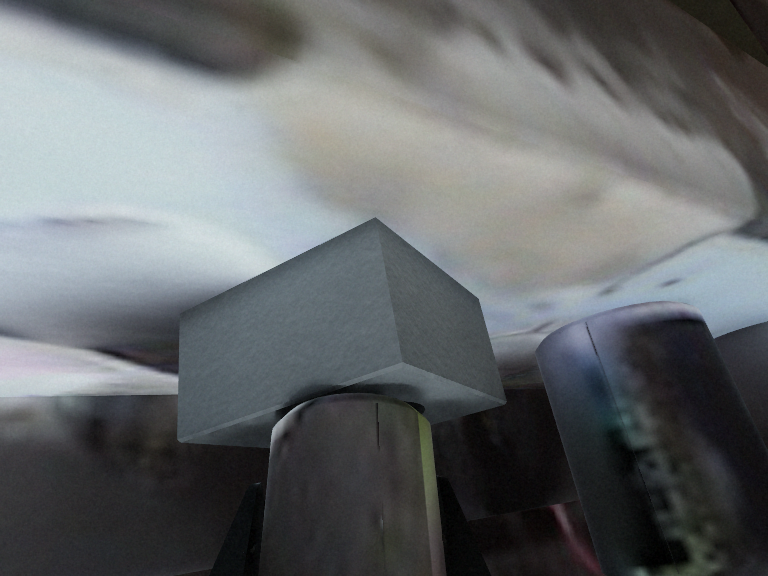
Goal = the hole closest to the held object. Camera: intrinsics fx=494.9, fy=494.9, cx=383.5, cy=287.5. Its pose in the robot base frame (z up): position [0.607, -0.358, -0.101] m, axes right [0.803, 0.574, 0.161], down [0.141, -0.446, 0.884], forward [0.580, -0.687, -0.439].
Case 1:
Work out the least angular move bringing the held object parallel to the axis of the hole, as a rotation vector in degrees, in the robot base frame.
[4, 12, 0]

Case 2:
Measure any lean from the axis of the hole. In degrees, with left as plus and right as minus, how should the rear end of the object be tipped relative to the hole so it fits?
-7°

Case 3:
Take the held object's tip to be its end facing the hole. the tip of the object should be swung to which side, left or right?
left

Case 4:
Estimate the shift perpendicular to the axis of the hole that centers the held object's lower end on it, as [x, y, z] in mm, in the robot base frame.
[8.7, -14.0, 0.0]

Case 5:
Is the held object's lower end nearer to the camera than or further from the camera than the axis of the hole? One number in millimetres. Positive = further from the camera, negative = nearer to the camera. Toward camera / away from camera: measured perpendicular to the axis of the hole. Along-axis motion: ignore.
-16.5

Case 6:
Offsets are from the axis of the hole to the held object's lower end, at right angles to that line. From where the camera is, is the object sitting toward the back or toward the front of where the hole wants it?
front

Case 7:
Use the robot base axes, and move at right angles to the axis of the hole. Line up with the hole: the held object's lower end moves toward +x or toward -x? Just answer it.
+x

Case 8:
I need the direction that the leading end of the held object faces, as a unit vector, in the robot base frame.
[0.20, -0.08, -0.98]

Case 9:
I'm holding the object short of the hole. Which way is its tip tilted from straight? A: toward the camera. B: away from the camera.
B

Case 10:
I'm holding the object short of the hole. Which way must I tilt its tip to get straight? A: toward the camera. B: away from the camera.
A
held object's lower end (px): (351, 420)
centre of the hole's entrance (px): (349, 423)
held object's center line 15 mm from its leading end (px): (351, 516)
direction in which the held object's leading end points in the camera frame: [-0.04, -0.80, 0.60]
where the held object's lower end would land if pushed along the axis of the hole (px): (349, 403)
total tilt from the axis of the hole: 13 deg
